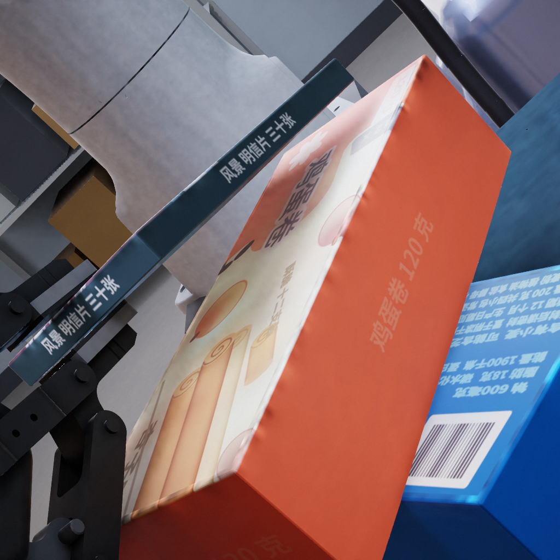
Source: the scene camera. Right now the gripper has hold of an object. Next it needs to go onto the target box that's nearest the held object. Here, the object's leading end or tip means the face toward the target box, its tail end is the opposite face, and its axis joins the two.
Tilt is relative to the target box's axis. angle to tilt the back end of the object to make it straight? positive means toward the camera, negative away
+13°

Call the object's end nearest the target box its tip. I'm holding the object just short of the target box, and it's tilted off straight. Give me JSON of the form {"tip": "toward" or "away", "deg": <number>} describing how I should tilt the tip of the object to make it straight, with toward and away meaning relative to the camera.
{"tip": "away", "deg": 13}

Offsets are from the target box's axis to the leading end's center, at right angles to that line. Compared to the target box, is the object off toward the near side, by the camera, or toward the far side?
Toward the far side, 30.9 mm.

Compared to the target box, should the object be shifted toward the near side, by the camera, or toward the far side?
Toward the near side, 30.9 mm.

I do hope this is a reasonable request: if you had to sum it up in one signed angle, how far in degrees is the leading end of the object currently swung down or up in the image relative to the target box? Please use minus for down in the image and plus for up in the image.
-3°
